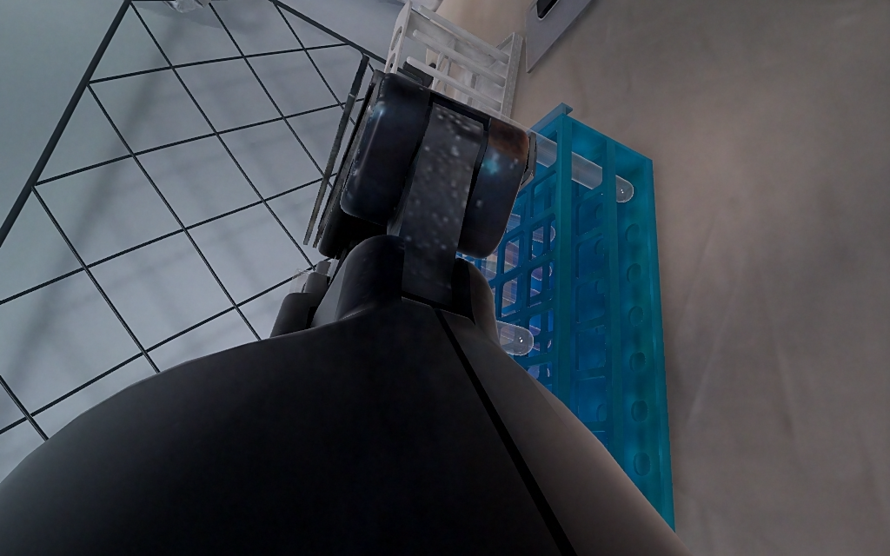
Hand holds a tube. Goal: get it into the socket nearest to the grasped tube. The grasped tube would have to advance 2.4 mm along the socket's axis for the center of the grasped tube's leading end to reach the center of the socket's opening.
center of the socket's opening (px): [538, 333]
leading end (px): [530, 344]
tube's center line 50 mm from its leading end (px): [424, 317]
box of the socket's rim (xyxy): [523, 306, 553, 358]
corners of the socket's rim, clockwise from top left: [525, 316], [553, 306], [552, 351], [523, 358]
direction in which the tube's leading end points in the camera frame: [0.87, 0.26, 0.42]
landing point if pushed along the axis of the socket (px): [535, 345]
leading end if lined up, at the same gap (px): [533, 331]
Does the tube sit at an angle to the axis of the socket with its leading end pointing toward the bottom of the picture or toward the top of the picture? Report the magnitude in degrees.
up, 0.6°
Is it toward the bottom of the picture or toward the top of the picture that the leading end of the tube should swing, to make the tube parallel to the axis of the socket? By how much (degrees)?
down, 0.6°
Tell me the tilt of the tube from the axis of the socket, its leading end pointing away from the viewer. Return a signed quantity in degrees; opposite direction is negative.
-1.0
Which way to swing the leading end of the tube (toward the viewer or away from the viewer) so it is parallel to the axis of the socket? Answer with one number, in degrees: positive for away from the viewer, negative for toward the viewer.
+1.0
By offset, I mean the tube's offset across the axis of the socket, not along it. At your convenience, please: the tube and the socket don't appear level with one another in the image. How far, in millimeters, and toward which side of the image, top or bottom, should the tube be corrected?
Toward the top, 5.3 mm
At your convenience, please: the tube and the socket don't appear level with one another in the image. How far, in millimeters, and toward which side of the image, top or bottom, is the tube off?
Toward the bottom, 5.3 mm
